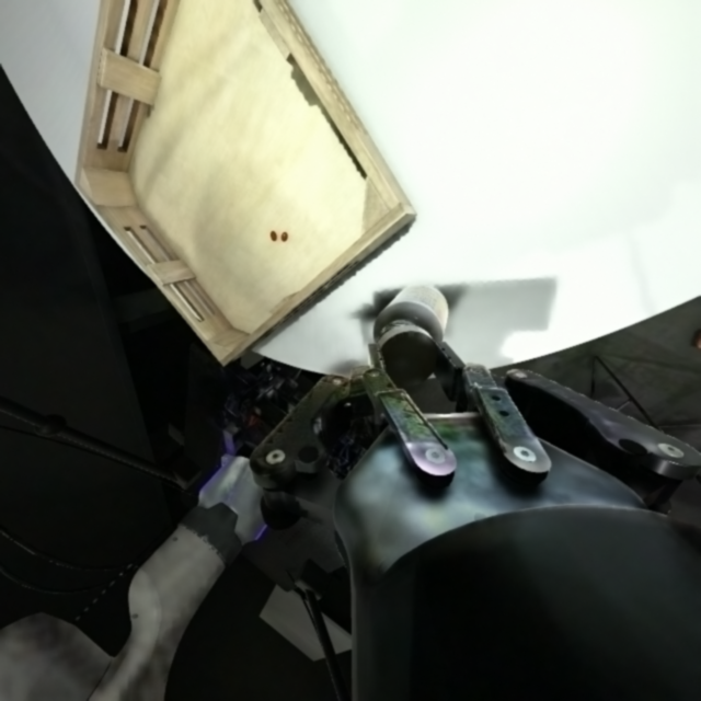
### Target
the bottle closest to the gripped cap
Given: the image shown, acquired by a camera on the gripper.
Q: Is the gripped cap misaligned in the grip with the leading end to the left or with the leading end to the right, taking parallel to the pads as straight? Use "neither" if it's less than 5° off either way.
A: neither
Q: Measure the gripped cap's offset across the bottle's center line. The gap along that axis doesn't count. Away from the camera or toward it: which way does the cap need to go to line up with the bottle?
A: away
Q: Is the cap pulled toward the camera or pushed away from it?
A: pulled
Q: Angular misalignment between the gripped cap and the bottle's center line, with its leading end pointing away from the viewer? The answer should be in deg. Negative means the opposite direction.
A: 11
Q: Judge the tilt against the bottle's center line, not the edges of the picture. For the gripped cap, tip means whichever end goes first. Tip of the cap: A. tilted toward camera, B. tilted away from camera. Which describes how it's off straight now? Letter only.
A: B
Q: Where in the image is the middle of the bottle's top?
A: (398, 349)
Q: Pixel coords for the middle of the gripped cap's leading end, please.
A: (404, 353)
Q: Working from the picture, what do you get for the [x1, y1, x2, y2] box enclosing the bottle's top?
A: [376, 327, 422, 370]
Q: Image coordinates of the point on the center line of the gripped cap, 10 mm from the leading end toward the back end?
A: (407, 359)
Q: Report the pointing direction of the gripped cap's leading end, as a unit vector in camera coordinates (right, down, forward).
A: [-0.01, -0.41, 0.91]
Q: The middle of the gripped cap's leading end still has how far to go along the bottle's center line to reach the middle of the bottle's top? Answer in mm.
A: 10 mm
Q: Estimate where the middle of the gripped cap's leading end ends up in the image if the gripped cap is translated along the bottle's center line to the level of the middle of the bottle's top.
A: (407, 346)
